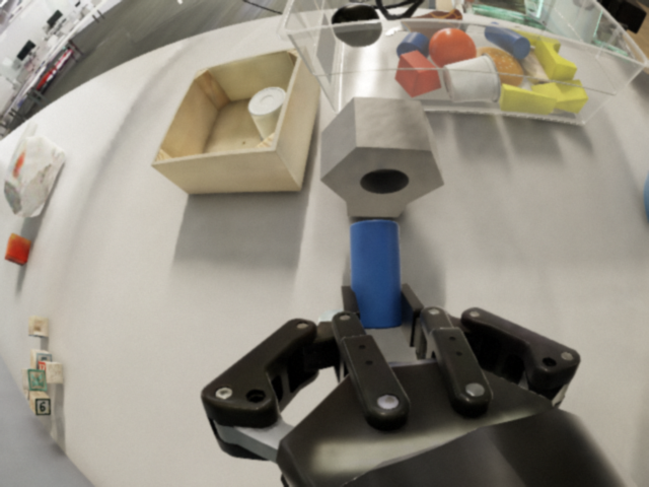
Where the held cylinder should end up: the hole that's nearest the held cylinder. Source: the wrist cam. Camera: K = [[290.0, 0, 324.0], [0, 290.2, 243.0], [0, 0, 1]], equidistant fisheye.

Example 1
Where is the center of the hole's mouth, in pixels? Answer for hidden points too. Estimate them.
[384, 182]
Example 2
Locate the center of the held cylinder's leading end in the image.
[374, 225]
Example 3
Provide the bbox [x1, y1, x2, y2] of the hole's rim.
[360, 169, 408, 193]
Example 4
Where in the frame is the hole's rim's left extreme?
[360, 183]
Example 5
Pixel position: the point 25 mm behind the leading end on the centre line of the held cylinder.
[375, 268]
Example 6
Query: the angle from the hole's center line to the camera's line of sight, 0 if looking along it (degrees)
60°
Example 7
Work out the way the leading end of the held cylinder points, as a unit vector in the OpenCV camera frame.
[-0.01, -0.99, 0.16]
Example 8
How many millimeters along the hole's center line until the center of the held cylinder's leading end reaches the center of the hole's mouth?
29 mm
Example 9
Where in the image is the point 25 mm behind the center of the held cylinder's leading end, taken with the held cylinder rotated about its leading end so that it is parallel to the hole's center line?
[375, 267]
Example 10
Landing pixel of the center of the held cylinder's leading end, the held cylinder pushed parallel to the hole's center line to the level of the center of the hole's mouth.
[371, 181]
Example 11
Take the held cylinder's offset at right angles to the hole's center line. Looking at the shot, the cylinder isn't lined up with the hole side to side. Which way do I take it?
Right
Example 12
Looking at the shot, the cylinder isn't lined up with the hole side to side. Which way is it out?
Left
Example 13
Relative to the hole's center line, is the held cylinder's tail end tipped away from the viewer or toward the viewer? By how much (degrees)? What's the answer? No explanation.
away, 9°
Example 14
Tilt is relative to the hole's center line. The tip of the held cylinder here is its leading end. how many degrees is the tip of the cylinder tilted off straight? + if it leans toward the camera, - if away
+9°
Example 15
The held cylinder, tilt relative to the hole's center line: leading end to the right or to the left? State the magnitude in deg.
0°
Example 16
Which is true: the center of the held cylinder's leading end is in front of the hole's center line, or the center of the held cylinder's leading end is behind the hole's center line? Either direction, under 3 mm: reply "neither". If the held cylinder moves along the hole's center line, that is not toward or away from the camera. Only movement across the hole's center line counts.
neither
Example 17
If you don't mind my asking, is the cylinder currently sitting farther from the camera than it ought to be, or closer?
closer
